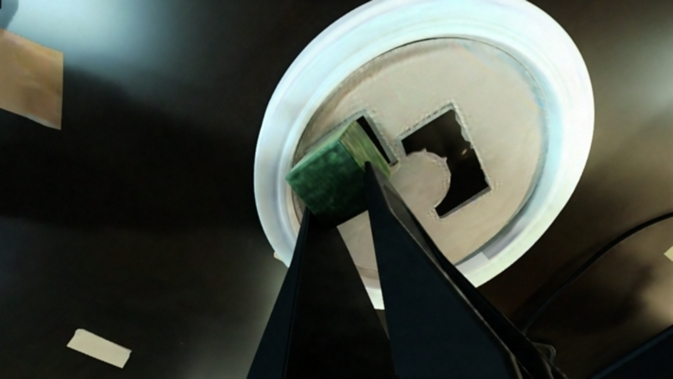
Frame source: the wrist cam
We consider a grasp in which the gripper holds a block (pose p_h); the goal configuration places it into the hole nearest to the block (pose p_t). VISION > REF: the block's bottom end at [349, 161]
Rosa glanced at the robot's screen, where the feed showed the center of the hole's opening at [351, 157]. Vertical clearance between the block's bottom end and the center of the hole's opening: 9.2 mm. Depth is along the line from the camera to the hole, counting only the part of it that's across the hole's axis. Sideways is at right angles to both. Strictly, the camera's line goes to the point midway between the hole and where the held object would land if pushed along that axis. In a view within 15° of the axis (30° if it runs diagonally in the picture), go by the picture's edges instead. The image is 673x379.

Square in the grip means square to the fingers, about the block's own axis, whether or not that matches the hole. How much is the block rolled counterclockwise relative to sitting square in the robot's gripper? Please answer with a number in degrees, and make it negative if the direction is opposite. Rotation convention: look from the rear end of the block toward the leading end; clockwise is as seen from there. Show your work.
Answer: Across its leading end, its midline runs from [330, 136] to [367, 184]
Square in the fingers, that would run from [329, 136] to [367, 184]
So it's rolled about 2° clockwise
Final answer: -2
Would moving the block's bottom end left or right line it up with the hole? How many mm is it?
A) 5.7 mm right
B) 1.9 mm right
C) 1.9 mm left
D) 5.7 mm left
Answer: B
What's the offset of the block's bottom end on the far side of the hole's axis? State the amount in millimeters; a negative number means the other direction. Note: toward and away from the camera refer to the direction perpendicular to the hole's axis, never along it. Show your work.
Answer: Leading end at [349, 161], hole at [351, 157]
Gap along the axis ≈ 9.2 mm
Pushed straight in, it lands at [345, 154]
Its miss has a component of 5.7 px towards the camera
Scale that way ≈ 1.83 px/mm
Offset = 5.7 / 1.83 = 3.1 mm
Final answer: -3.1
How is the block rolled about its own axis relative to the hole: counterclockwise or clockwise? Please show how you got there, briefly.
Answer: Across its leading end, its midline runs from [330, 136] to [367, 184]
Matched to the hole, that would run from [331, 135] to [365, 185]
So it's rolled about 4° counterclockwise
Final answer: Counterclockwise
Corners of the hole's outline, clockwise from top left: [301, 153], [364, 107], [398, 162], [341, 200]
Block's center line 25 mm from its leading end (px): [335, 184]
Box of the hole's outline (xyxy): [301, 107, 398, 200]
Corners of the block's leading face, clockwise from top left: [307, 152], [355, 117], [393, 169], [343, 198]
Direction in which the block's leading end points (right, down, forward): [0.25, -0.46, 0.85]
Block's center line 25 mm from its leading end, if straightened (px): [359, 185]
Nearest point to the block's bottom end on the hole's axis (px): [355, 164]
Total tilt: 22°
